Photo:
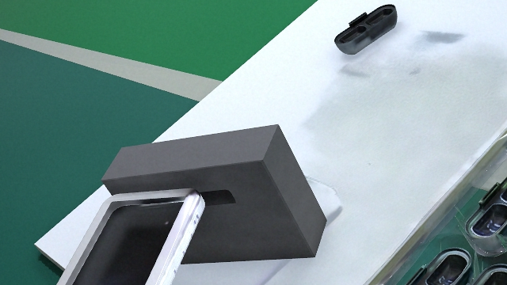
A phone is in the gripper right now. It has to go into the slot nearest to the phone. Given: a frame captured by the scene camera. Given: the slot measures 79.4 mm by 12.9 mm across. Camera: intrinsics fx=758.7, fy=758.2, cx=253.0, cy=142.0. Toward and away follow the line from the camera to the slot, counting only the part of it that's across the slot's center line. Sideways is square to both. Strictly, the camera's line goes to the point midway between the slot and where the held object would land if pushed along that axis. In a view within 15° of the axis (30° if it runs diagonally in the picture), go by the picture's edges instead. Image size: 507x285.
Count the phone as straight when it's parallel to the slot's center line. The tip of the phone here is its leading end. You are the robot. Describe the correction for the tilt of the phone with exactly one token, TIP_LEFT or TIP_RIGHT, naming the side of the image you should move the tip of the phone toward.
TIP_RIGHT
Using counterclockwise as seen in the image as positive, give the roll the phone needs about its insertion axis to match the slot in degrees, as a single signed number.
3
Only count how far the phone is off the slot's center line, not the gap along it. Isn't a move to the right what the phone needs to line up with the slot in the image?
Yes
